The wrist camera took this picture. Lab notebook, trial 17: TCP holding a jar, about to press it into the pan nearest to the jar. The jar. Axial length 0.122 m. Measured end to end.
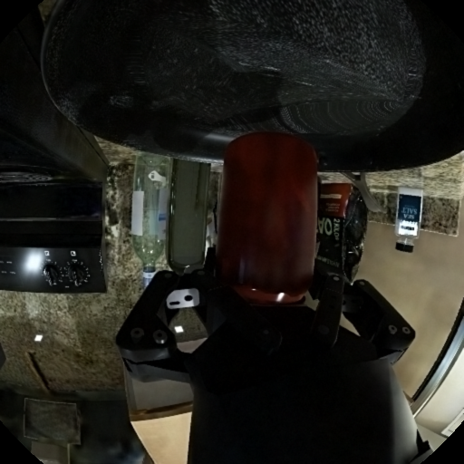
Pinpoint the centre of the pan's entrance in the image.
[268, 134]

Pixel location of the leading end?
[270, 152]

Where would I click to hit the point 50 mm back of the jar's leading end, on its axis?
[268, 214]

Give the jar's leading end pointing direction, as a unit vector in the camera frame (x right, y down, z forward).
[0.08, -1.00, 0.05]

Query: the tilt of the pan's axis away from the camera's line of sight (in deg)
70 deg

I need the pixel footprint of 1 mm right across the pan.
1.4

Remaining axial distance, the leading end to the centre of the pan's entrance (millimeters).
6.8 mm

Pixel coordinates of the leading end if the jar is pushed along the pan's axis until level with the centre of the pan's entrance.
[271, 144]

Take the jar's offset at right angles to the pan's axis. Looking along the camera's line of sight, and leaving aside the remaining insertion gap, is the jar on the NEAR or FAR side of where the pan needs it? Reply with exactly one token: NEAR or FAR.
FAR

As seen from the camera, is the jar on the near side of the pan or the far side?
far

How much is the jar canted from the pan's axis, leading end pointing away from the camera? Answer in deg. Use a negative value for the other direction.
11

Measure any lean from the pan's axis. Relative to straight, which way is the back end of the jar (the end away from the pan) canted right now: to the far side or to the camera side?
Camera side

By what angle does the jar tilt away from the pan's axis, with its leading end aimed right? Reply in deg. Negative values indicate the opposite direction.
-1

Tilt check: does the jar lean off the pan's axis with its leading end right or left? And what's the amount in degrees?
Left, 1 deg

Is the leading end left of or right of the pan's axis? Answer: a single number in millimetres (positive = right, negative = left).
2.2

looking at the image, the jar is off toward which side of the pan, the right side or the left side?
the right side
